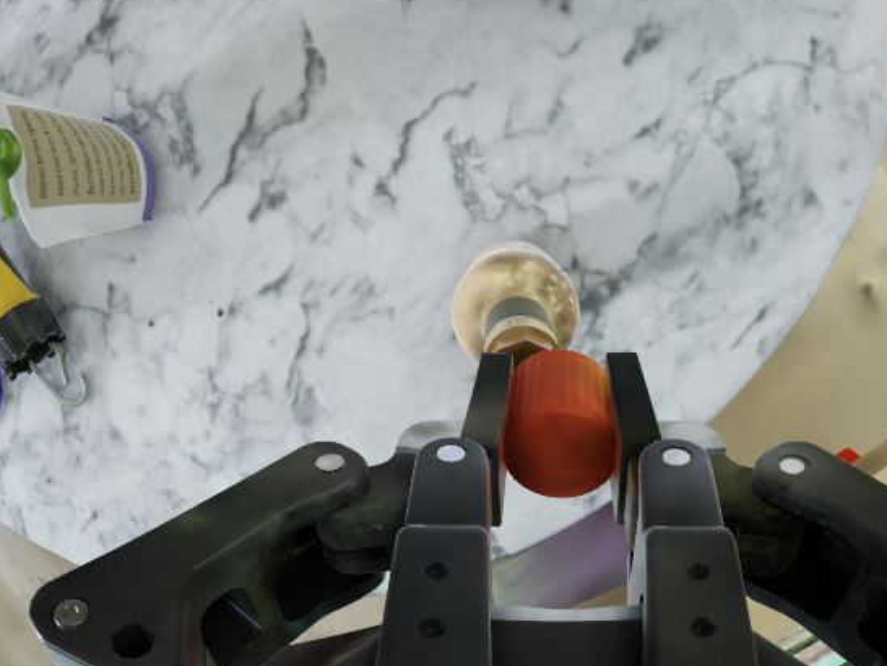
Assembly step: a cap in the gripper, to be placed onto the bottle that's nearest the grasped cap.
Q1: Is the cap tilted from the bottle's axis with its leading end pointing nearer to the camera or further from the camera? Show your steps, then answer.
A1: Leading end at (560, 394)
20 mm back along its center line: (560, 447)
If it were straight, that would be at (570, 425)
The difference has a component of 20.8 px further from the camera
At about 4.76 px/mm, that's 20.8 / 4.76 = 4.4 mm
Its rear end leans asin(4.4 / 20) = 13° that way, so its leading end points nearer to the camera
Answer: Nearer
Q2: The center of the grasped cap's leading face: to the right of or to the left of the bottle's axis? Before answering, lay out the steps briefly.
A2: Leading end at (560, 394), bottle at (525, 377)
Gap along the axis ≈ 16.2 mm
Pushed straight on, it lands at (554, 374)
Its miss has a component of 28.8 px to the right
Scale that way ≈ 4.11 px/mm
Offset = 28.8 / 4.11 = 7.0 mm
Answer: Right
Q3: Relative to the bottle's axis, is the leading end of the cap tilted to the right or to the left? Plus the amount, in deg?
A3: 9 degrees right
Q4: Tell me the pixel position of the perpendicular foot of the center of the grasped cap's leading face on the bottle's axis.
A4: (528, 397)
